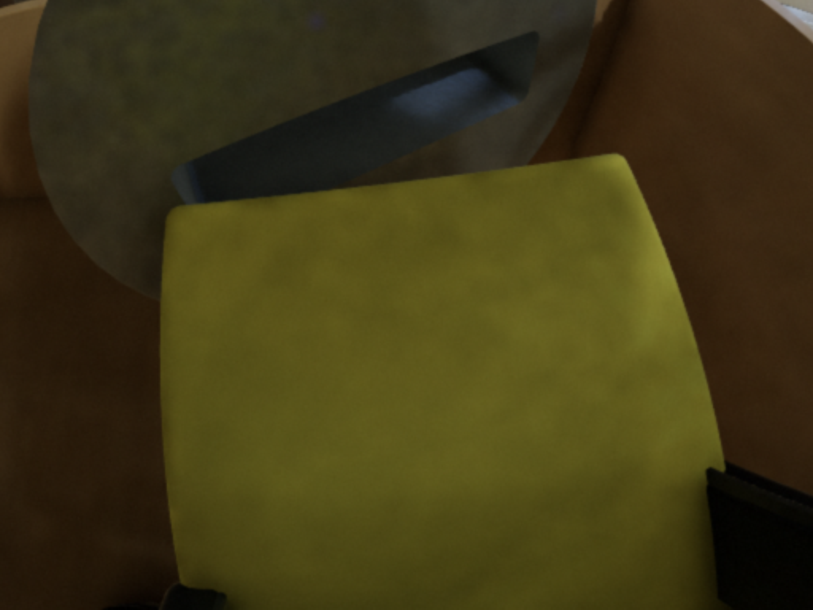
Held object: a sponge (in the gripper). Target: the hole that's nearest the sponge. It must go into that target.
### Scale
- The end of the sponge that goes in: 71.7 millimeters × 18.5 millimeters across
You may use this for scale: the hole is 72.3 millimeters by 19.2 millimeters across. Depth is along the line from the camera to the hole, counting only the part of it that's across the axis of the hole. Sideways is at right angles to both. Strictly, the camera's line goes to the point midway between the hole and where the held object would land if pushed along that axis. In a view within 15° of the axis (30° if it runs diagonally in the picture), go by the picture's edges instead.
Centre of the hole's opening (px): [385, 126]
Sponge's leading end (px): [410, 203]
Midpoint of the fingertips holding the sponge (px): [471, 578]
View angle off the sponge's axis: 64°
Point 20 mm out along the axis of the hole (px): [451, 205]
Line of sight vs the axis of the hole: 50°
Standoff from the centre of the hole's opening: 1.5 cm
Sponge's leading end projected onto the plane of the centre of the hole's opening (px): [364, 143]

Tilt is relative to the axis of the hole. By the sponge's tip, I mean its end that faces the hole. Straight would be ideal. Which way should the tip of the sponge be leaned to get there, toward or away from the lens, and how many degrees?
Away from the lens, 2°

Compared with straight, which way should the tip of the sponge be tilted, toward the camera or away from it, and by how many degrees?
Away from the camera, 2°

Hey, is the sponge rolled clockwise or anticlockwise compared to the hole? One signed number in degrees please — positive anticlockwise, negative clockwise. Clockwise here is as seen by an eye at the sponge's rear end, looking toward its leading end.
-2
